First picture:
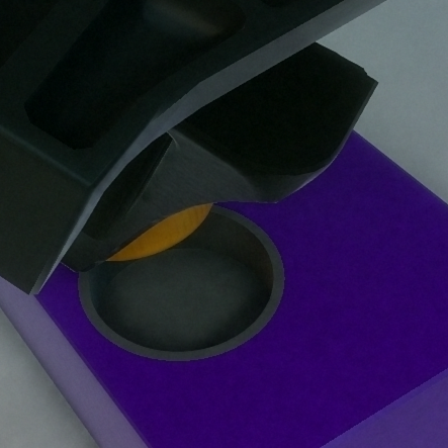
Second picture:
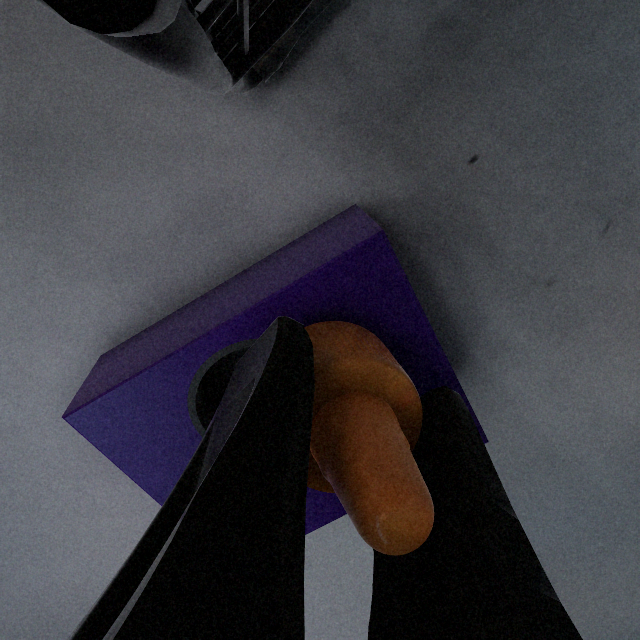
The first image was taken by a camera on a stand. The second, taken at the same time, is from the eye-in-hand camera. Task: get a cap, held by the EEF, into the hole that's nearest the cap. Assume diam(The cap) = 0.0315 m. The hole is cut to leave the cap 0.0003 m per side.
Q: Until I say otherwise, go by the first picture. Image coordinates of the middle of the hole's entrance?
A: (179, 276)
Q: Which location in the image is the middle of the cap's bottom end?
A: (131, 200)
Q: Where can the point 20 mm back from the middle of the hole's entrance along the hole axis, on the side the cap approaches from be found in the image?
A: (171, 197)
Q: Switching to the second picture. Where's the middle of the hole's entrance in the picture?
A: (263, 403)
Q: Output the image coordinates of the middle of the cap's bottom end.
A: (328, 384)
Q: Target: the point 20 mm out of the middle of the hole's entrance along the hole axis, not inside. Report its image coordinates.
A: (264, 462)
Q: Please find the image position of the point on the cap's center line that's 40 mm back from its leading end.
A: (390, 506)
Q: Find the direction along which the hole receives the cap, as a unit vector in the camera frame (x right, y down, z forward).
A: [-0.13, -0.43, 0.89]
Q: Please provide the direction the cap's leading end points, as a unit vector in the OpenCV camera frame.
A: [-0.21, -0.31, 0.93]
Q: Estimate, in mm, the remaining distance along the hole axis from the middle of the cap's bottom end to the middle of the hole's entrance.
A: 4.4 mm
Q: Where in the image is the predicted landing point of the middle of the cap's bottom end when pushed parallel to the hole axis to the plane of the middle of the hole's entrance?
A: (325, 373)
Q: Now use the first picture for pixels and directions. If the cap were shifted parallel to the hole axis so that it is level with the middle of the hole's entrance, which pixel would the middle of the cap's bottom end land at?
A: (133, 216)
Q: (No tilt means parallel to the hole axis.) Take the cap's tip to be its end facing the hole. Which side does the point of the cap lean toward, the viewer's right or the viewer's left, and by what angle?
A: The viewer's right, 7°
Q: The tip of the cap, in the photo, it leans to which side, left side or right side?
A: right
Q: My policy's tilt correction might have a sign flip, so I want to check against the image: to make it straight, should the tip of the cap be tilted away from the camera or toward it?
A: The tip should be tilted away from the camera.
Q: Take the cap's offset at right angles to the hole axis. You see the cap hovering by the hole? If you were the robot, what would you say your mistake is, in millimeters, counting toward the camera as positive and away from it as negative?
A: -15.4 mm
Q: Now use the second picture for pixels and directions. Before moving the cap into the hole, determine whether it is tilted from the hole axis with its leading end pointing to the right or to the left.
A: left
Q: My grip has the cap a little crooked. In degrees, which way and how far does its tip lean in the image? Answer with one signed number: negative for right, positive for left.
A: 5°
